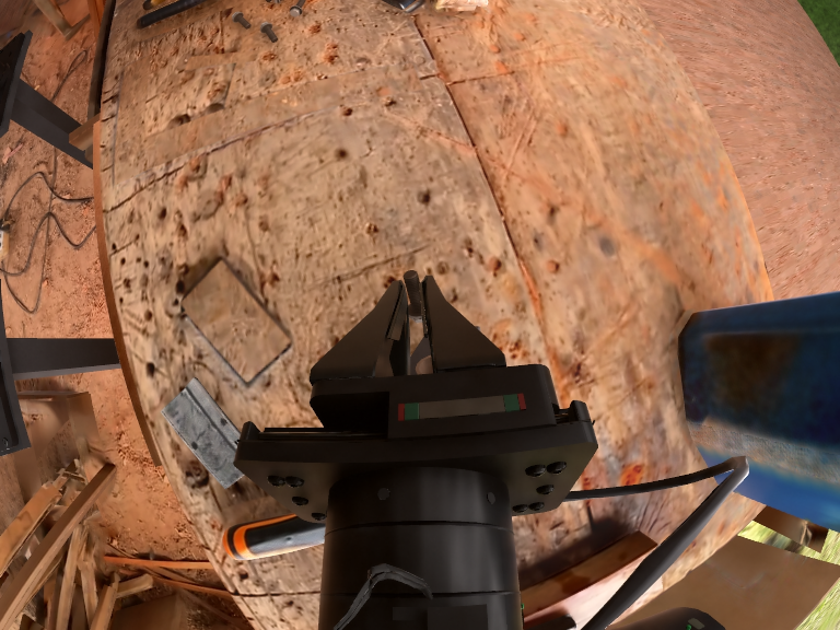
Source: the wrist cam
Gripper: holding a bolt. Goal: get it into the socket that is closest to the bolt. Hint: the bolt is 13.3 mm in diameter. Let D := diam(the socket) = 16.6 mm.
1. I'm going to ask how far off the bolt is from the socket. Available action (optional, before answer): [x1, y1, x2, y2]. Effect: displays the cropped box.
[330, 220, 510, 400]
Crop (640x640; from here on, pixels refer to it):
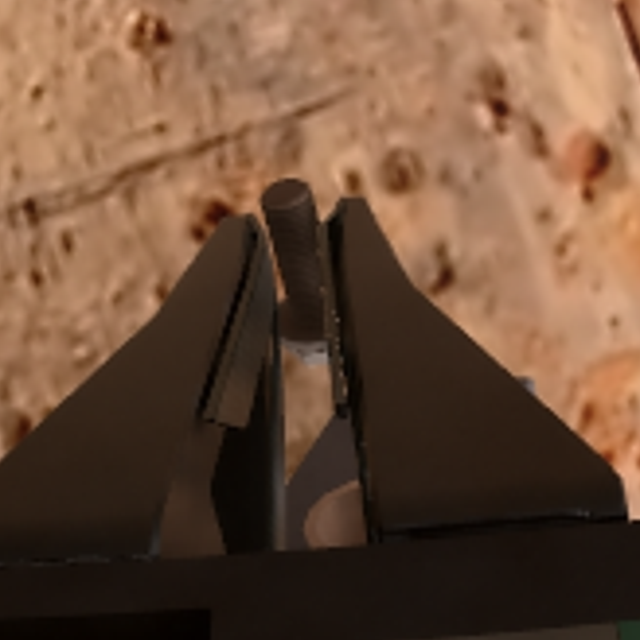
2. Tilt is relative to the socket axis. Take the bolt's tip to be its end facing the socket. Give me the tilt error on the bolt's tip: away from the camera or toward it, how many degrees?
Away from the camera, 8°
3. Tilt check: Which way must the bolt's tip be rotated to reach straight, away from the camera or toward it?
The tip must be rotated 8° toward the camera.
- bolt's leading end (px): (325, 346)
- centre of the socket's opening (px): (368, 517)
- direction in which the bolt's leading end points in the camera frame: [0.20, 0.76, 0.61]
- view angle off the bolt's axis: 52°
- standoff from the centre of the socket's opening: 31.0 mm
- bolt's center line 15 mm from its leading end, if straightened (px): (301, 253)
